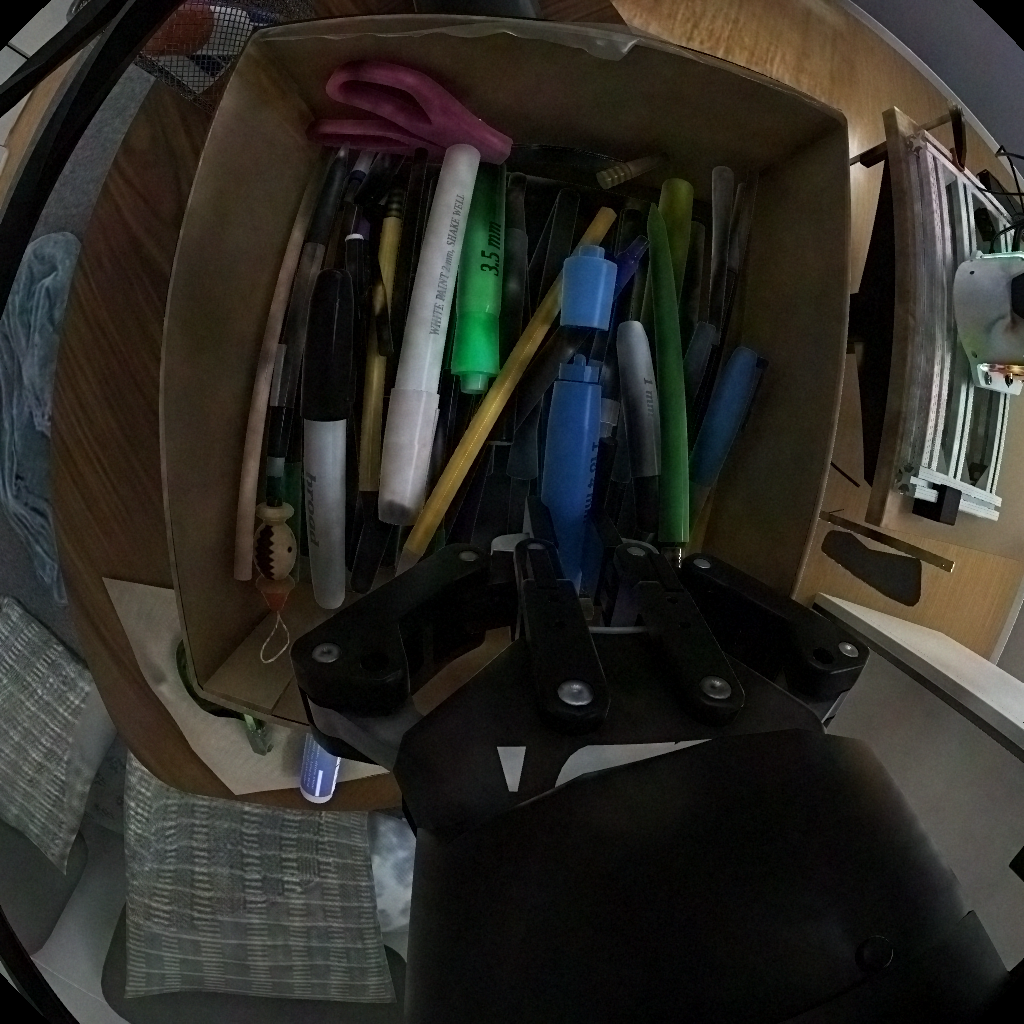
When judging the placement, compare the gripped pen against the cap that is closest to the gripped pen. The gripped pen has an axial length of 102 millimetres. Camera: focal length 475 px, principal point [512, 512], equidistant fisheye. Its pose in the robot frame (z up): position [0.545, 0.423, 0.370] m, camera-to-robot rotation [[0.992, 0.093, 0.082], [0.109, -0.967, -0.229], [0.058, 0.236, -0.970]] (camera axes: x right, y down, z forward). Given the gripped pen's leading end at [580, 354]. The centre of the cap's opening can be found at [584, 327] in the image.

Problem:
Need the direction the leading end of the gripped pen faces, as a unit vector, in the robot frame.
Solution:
[-0.05, 1.00, 0.09]
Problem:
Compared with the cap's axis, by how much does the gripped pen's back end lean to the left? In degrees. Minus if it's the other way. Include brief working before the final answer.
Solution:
Leading end at [580, 354]
50 mm back along its center line: [566, 499]
If it were straight, that would be at [563, 498]
The difference has a component of 3.1 px to the right
At about 2.87 px/mm, that's 3.1 / 2.87 = 1.1 mm
Its back end leans asin(1.1 / 50) = 1° that way, so its leading end points to the left
Final answer: -1
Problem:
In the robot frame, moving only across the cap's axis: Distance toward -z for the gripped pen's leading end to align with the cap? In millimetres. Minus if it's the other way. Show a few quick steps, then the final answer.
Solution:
Move to the right ≈ 0.2 mm, along [0.98, 0.01, 0.19]
Move away from the viewer ≈ 1.6 mm, along [0.19, 0.11, -0.98]
z: 0.2 × 0.19 + 1.6 × -0.98 = -1.5 mm
Final answer: 1.5
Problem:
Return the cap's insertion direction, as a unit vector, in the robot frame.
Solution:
[-0.03, 0.99, 0.10]
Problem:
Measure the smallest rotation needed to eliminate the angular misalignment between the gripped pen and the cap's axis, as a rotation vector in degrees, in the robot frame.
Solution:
[1, 0, -1]
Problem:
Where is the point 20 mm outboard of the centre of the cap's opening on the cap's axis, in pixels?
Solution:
[577, 386]
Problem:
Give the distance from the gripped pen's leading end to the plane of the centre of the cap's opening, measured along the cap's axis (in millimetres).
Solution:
9.0 mm
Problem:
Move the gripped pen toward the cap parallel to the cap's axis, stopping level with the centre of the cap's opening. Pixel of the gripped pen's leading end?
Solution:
[583, 327]
